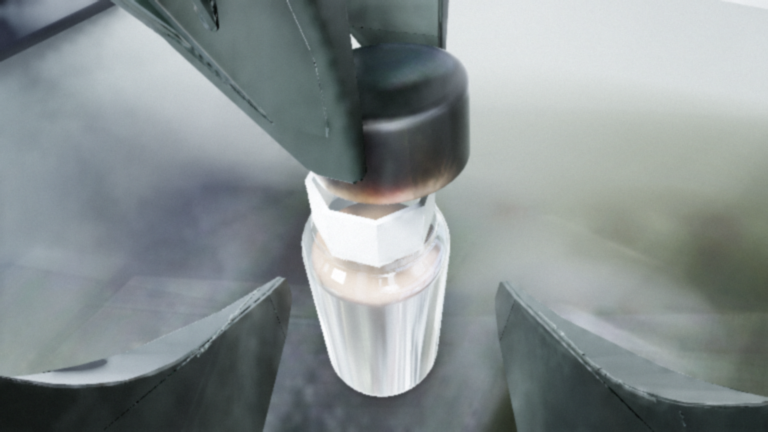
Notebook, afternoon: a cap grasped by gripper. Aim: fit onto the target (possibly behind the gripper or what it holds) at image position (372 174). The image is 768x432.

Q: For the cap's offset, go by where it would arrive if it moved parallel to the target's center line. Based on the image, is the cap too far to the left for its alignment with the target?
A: No
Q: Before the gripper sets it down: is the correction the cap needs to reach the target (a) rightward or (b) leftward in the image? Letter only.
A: b
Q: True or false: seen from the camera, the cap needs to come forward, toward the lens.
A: True
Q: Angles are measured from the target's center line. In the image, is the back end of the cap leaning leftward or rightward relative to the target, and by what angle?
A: Leftward, 5°
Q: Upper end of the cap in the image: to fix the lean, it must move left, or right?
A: right
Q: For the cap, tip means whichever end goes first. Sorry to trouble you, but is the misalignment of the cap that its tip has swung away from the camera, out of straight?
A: No
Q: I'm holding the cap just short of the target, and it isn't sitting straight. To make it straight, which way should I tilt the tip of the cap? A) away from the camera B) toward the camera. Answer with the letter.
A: A
